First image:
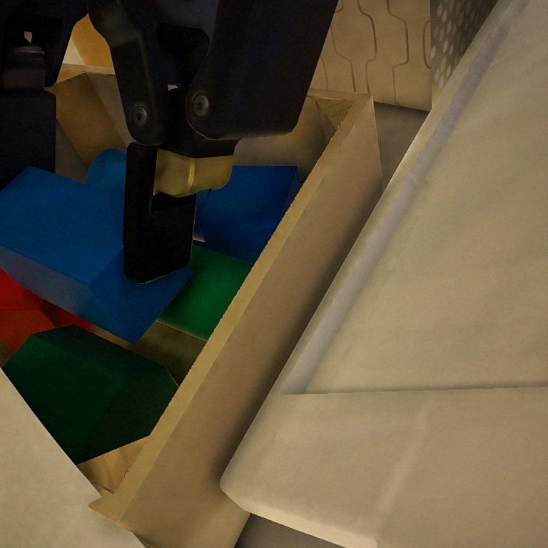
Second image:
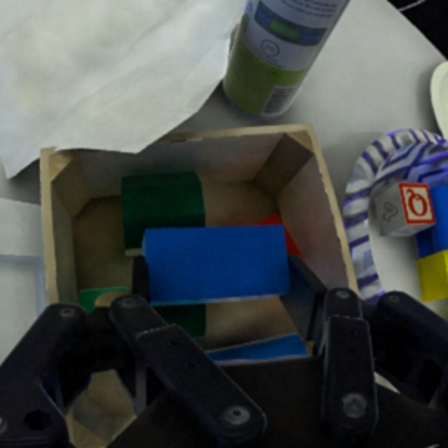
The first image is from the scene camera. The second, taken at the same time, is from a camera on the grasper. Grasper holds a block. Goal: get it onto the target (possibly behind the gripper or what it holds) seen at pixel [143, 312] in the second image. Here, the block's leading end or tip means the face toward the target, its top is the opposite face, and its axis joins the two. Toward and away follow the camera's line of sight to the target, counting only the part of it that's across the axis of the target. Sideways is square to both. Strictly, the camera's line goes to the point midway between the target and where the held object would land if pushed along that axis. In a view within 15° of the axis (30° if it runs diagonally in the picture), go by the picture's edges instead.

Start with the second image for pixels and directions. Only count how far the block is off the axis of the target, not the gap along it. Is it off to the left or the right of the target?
right

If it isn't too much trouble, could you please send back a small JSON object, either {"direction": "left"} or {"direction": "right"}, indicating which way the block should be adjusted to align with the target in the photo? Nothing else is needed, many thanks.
{"direction": "left"}

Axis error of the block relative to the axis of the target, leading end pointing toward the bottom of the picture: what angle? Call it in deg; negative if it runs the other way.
-1

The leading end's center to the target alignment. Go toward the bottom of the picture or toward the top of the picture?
Down

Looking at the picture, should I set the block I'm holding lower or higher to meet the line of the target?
lower

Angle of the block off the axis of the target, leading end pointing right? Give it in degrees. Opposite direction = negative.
-1

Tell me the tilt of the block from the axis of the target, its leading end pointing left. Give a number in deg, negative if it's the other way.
+1

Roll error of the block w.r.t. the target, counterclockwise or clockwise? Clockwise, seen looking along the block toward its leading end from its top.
Clockwise

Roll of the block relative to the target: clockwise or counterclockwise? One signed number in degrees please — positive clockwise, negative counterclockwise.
+3
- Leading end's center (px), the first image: (100, 279)
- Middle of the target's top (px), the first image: (203, 271)
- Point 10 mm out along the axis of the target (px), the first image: (192, 251)
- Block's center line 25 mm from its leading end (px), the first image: (61, 226)
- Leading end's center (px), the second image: (205, 272)
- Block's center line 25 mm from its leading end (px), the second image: (218, 263)
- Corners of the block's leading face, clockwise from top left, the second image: (141, 244), (261, 240), (266, 298), (143, 306)
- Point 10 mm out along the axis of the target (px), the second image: (143, 311)
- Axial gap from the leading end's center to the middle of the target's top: 2.1 mm
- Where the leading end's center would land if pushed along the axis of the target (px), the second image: (204, 273)
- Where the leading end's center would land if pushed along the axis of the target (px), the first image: (103, 283)
